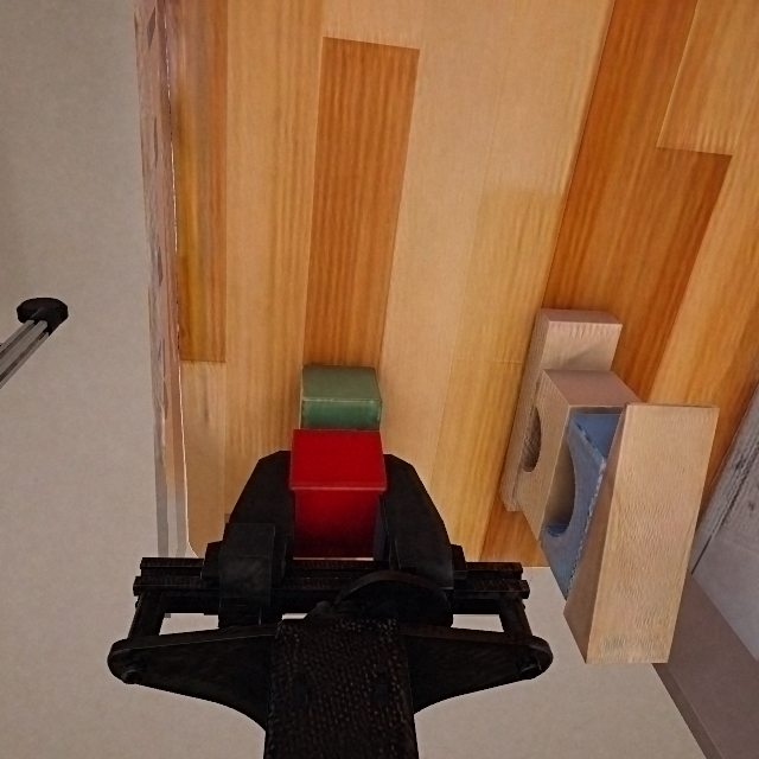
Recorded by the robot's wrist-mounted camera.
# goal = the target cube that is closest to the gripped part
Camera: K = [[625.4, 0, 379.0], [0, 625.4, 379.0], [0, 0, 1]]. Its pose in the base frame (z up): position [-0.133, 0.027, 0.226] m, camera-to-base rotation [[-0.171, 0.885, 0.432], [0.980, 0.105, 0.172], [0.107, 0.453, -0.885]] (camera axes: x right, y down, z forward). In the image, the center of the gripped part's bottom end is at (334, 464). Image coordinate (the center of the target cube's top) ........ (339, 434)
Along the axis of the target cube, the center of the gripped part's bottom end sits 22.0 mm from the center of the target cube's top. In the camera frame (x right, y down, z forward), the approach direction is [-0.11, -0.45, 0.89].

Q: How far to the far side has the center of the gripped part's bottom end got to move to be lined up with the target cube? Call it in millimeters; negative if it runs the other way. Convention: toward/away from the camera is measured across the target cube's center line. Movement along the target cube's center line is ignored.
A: 2
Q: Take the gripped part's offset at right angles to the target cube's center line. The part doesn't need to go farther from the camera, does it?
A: Yes, it does.
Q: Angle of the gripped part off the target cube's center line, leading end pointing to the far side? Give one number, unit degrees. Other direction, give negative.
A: -3
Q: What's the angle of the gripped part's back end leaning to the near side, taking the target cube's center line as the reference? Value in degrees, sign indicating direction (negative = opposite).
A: -3
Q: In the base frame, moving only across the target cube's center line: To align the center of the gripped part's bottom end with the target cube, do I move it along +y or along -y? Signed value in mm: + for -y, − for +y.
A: -3
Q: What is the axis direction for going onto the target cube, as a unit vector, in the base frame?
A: [0.00, 0.00, -1.00]
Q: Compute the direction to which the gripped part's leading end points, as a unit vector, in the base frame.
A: [-0.06, 0.02, -1.00]
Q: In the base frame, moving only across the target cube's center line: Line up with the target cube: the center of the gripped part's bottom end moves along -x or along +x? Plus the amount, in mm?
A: 2 mm +x
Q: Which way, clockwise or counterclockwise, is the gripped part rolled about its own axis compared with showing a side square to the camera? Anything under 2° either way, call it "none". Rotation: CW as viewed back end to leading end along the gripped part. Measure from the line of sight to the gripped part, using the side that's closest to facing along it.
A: Clockwise
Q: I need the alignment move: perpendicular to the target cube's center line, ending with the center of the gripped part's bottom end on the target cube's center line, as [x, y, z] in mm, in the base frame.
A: [1.8, 3.3, 0.0]
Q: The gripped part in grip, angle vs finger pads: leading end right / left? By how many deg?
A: 1° left
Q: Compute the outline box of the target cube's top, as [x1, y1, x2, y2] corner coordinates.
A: [297, 397, 383, 469]
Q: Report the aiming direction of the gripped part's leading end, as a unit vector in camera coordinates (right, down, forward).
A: [-0.08, -0.51, 0.86]
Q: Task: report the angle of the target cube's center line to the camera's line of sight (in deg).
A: 32
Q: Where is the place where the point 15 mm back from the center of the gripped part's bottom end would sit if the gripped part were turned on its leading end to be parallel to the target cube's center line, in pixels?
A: (336, 491)
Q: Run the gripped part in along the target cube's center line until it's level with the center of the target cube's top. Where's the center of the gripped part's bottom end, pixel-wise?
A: (331, 430)
